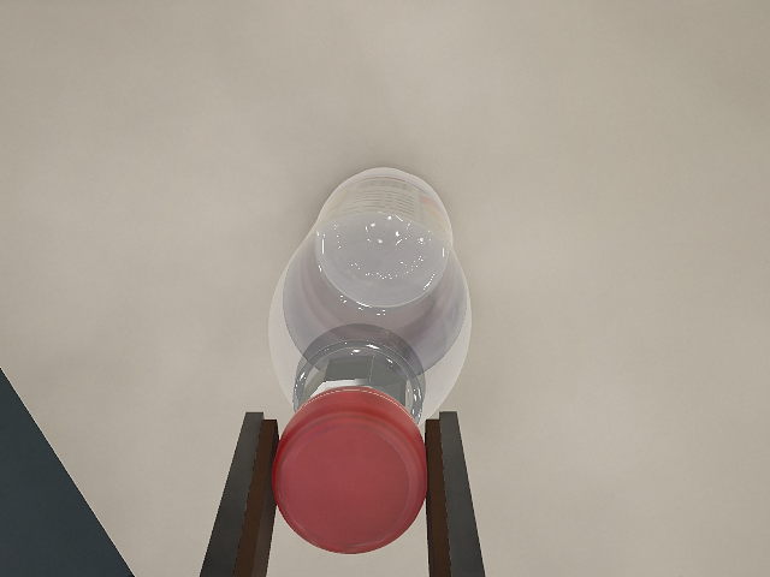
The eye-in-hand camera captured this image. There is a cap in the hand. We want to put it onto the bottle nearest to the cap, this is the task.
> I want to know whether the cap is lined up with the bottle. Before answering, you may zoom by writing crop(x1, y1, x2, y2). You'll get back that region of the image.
crop(260, 367, 470, 577)
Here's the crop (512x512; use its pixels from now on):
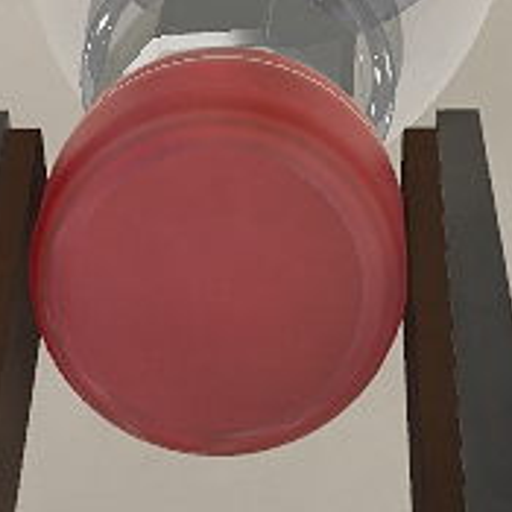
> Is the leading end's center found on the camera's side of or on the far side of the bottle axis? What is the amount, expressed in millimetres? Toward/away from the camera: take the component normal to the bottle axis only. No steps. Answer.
Far side, 3.3 mm
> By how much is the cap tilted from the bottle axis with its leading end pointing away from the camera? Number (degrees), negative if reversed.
+9
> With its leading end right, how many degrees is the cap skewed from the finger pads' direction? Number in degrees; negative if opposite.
0
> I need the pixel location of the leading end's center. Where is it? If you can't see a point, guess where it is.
(225, 213)
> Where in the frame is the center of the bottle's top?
(226, 157)
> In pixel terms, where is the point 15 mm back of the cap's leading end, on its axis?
(217, 276)
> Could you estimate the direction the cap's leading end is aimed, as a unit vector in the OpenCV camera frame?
[0.00, -0.14, 0.99]
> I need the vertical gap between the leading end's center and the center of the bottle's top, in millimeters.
4.6 mm
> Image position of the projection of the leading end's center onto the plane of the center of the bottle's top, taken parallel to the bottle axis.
(229, 189)
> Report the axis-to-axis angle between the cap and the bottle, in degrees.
9°
